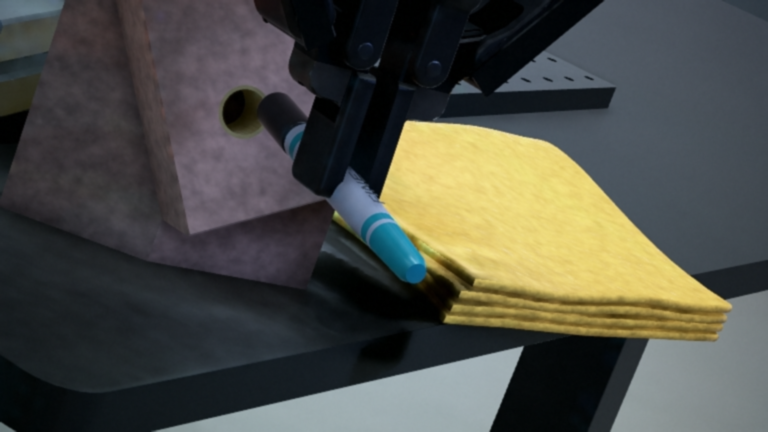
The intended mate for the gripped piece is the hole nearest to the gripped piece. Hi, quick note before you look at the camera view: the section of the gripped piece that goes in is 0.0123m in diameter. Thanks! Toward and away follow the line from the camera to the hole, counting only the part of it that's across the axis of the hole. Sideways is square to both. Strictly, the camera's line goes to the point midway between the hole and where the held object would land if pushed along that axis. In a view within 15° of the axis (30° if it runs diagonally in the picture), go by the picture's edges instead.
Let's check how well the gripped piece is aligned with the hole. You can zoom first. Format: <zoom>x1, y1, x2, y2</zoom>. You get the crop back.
<zoom>180, 30, 310, 160</zoom>
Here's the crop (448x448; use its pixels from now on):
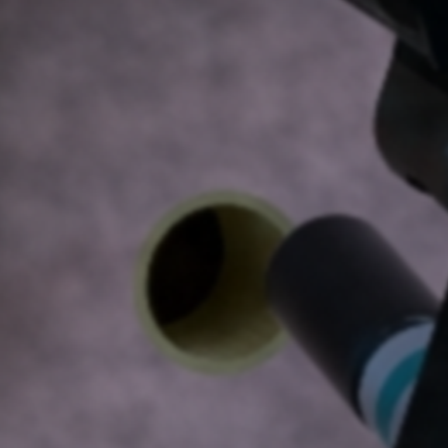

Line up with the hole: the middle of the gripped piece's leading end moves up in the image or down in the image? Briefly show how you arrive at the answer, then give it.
Leading end at (323, 270), hole at (222, 283)
Gap along the axis ≈ 22.0 mm
Pushed straight in, it lands at (249, 239)
Its miss has a component of 51.0 px up in the image
Scale that way ≈ 10.74 px/mm
Offset = 51.0 / 10.74 = 4.7 mm
Answer: Down

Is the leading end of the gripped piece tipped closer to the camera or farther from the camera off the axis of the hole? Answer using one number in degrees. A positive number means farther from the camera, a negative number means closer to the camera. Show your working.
Leading end at (323, 270)
20 mm back along its center line: (399, 359)
If it were straight, that would be at (394, 300)
The difference has a component of 31.1 px farther from the camera
At about 10.63 px/mm, that's 31.1 / 10.63 = 2.9 mm
Its back end leans asin(2.9 / 20) = 8° that way, so its leading end points closer to the camera
Answer: -8

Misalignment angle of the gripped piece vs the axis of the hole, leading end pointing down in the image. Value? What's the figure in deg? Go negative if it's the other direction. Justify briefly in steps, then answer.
Leading end at (323, 270)
20 mm back along its center line: (399, 359)
If it were straight, that would be at (394, 300)
The difference has a component of 52.1 px down in the image
At about 11.33 px/mm, that's 52.1 / 11.33 = 4.6 mm
Its back end leans asin(4.6 / 20) = 13° that way, so its leading end points up in the image
Answer: -13

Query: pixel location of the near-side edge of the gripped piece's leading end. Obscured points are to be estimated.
(267, 248)

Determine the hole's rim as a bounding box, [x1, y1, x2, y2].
[146, 204, 297, 361]

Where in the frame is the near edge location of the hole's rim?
(152, 253)

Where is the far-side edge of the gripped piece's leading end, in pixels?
(379, 291)

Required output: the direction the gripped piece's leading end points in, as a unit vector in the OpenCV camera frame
[-0.38, -0.43, 0.82]

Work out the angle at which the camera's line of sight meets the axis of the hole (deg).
19°

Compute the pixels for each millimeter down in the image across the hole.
10.7
